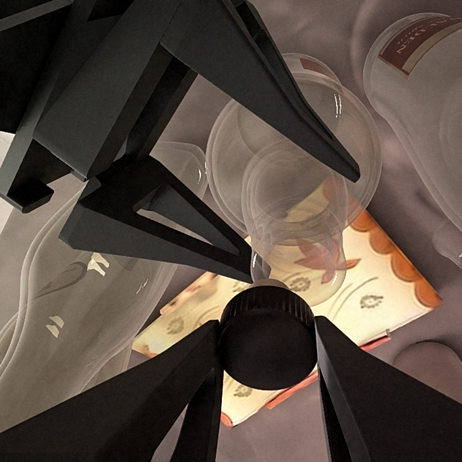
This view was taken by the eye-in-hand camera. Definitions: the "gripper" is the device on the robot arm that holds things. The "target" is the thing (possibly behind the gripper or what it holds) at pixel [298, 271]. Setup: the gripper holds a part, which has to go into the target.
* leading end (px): (268, 297)
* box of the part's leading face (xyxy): [244, 276, 292, 316]
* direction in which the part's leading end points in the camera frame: [0.09, -0.42, 0.90]
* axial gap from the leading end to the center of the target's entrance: 1.1 mm
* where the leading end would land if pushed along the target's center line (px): (268, 295)
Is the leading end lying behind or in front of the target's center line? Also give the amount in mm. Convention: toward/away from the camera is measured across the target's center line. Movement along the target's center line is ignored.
behind, 9.3 mm
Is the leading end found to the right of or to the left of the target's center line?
left
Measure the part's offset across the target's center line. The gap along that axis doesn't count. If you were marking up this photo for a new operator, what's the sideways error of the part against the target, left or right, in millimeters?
Left, 9.4 mm
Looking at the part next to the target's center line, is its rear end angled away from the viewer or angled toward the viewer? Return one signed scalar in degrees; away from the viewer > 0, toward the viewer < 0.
-2
